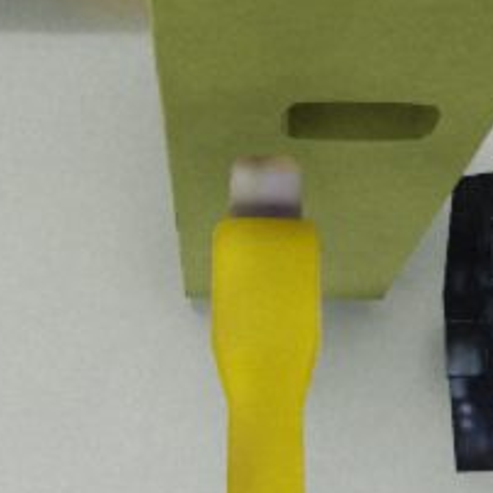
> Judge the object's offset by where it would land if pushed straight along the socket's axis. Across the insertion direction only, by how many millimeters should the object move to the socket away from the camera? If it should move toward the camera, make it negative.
+7.1 mm

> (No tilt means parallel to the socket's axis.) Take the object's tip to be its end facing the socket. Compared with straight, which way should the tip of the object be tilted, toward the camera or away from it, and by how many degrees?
Toward the camera, 14°

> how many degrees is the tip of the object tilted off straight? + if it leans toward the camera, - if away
-14°

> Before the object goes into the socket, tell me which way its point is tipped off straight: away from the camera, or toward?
Away

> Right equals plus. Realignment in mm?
8.8 mm
